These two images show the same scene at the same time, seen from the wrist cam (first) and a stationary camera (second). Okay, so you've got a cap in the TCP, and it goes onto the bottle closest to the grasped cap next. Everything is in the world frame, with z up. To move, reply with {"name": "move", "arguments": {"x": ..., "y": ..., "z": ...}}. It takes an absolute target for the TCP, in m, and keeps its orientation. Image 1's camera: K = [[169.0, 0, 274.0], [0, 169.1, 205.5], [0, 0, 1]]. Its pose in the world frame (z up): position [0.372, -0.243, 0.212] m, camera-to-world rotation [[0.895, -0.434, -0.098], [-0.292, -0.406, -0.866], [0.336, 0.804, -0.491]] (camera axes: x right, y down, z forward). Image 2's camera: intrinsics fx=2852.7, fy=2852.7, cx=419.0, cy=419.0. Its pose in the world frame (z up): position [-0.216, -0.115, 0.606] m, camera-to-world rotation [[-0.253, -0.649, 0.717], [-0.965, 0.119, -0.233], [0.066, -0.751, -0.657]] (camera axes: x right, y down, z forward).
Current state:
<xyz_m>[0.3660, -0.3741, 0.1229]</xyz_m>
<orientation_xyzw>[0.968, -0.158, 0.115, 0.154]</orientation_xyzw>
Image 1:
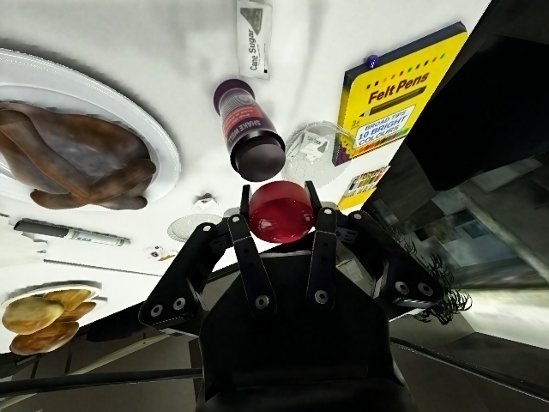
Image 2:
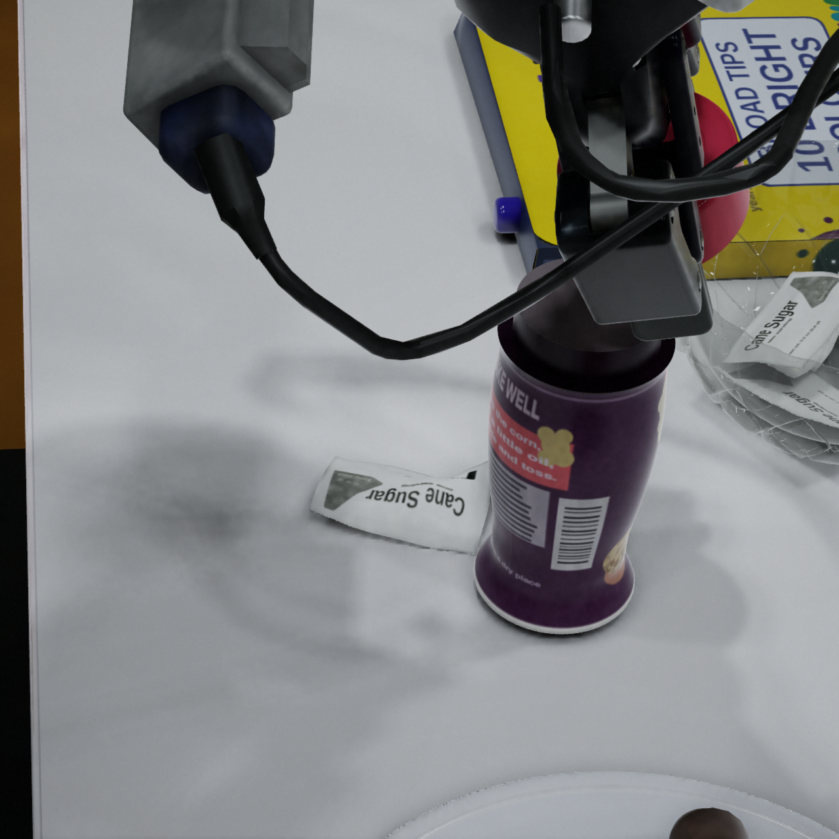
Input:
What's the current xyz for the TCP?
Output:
[0.3660, -0.3741, 0.1229]
